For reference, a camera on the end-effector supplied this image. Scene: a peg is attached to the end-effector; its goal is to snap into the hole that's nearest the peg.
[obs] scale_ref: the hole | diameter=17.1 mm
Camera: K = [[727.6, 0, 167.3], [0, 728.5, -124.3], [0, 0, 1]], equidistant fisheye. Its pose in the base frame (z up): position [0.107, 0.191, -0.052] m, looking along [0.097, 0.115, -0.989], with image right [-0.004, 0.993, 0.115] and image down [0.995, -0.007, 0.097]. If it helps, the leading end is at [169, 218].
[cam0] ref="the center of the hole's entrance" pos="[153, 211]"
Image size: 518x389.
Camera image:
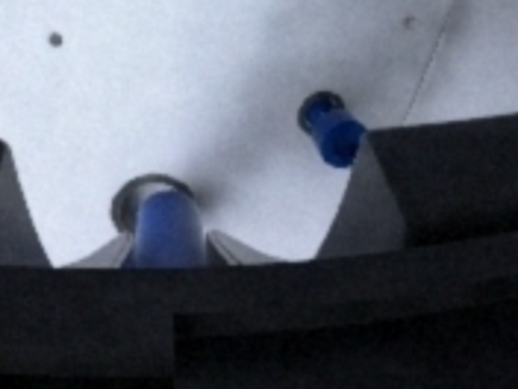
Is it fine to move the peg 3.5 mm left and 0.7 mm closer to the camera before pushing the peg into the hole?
Not yet. Tilt the peg's rear end 4° right and 11° farther from the camera, pivoting on its leading end. Then make that move, and push it straight in.
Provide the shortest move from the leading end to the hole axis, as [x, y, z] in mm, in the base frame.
[-0.1, -3.6, 0.0]
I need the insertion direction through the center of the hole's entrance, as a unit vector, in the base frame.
[0.00, 0.00, -1.00]
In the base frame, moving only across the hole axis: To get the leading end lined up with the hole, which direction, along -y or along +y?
-y
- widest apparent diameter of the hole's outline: 68 px
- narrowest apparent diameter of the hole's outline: 55 px
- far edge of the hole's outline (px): [159, 238]
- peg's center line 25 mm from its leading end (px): [171, 259]
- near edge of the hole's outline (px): [147, 183]
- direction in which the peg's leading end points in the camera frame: [-0.02, 0.09, 1.00]
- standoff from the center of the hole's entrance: 3.5 mm
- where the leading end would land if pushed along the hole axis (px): [167, 211]
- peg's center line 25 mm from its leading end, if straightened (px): [182, 276]
